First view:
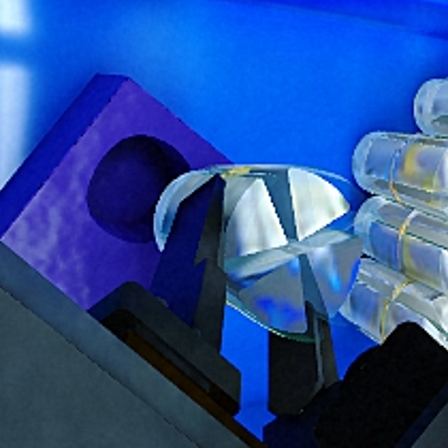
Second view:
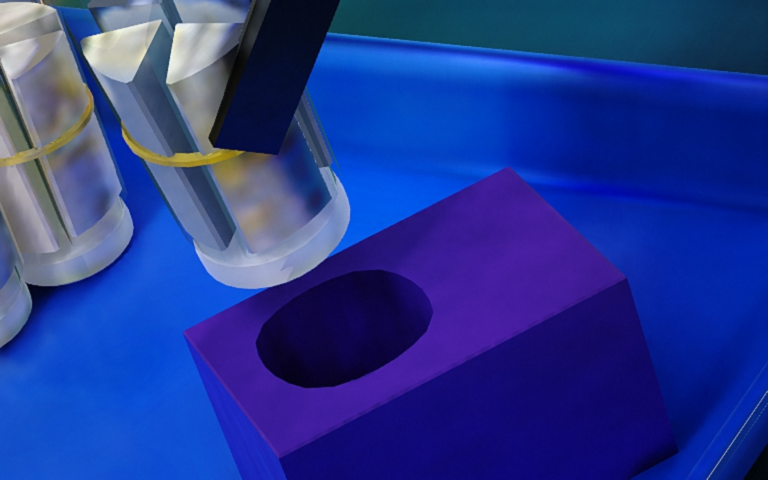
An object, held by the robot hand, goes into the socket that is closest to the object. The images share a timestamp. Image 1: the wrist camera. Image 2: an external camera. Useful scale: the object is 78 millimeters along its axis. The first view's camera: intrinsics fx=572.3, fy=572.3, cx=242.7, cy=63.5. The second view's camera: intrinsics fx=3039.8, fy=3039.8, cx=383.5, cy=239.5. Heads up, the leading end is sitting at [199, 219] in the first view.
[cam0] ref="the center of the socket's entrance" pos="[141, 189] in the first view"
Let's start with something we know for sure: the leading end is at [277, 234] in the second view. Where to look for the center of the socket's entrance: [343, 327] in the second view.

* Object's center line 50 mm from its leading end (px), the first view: [263, 238]
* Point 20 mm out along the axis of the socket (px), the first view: [158, 200]
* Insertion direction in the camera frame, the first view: [-0.46, -0.01, 0.89]
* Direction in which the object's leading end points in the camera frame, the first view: [-0.44, 0.13, 0.89]
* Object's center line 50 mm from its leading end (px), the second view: [199, 75]
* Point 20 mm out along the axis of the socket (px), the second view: [318, 259]
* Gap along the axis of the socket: 18.7 mm
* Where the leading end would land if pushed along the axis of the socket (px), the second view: [300, 297]
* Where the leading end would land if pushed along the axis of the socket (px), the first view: [181, 208]
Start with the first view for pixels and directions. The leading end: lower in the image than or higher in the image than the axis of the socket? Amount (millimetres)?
Lower, 9.3 mm
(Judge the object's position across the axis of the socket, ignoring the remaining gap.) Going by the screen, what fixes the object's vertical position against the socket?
Bring it higher
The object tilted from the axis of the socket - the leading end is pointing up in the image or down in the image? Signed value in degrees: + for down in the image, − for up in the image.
+8
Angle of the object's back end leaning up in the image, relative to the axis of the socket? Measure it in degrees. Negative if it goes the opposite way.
+8
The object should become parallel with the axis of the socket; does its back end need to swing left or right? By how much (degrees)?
Right, 1°
